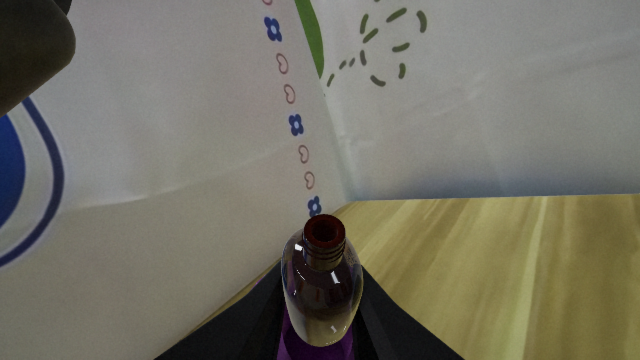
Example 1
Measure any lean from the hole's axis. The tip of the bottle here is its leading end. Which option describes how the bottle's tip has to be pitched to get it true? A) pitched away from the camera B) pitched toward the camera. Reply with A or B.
B
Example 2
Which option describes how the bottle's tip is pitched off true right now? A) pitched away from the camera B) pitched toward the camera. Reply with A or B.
A
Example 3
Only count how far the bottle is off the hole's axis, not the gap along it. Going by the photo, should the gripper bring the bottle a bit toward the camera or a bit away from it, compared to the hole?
A bit toward the camera, 4 mm.
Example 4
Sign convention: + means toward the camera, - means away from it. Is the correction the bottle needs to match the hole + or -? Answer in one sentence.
The correction is +.
